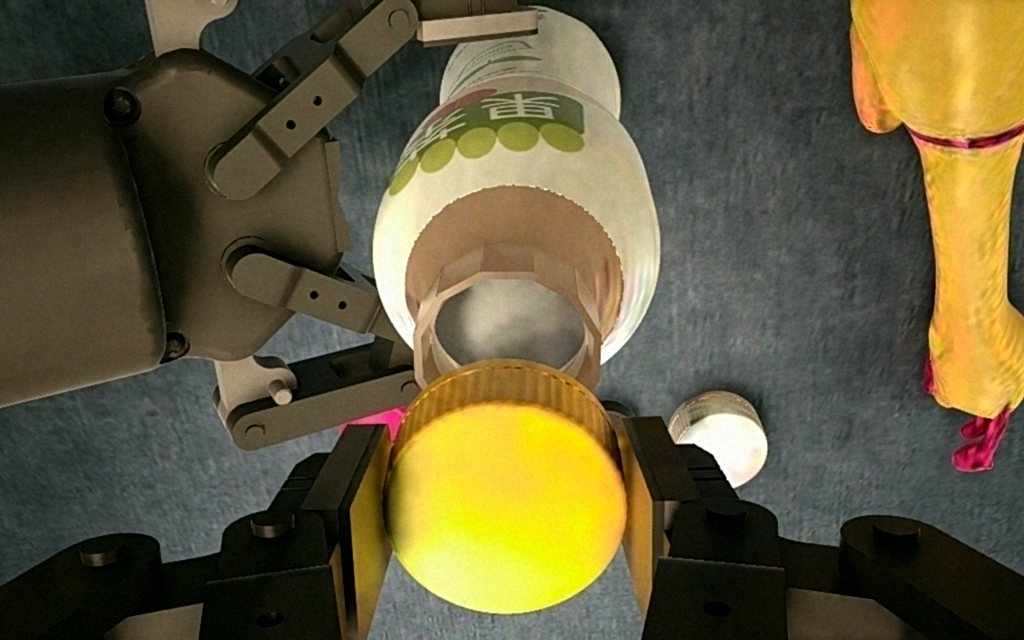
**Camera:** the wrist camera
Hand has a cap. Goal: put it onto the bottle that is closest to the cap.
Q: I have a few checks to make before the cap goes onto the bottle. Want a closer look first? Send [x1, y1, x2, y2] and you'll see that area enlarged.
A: [220, 110, 750, 640]
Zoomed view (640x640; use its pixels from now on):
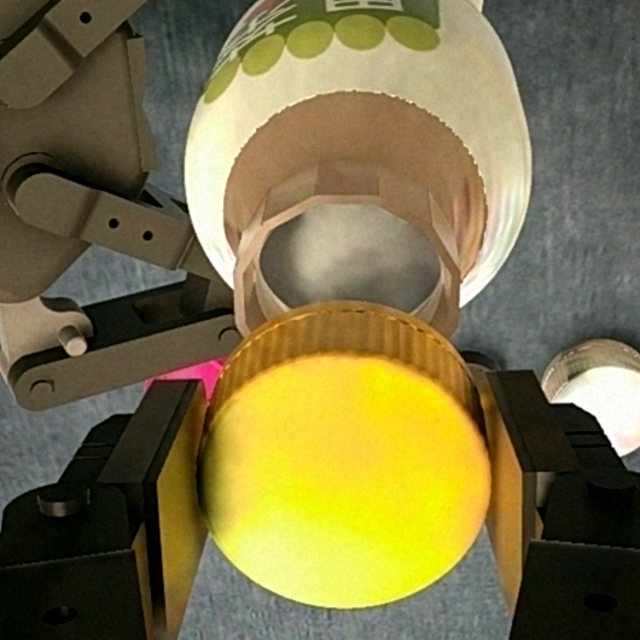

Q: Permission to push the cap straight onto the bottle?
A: Not yet. Tilt the cap's rear end 5° to the far side, pivoting on its leading end. Move the cap 0.015 m to the near side. Then guide it straight on.

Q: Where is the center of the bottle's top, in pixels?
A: [347, 299]

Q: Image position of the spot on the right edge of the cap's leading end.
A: [482, 430]

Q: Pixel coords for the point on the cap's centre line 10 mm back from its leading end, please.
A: [344, 461]

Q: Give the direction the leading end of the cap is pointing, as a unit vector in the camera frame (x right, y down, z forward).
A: [0.01, -0.35, 0.94]

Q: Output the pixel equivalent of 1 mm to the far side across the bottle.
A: 6.1

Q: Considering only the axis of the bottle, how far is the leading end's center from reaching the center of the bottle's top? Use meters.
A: 0.010 m

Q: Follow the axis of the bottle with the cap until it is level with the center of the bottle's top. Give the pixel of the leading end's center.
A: [346, 387]

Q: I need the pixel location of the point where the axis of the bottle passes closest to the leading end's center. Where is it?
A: [345, 333]
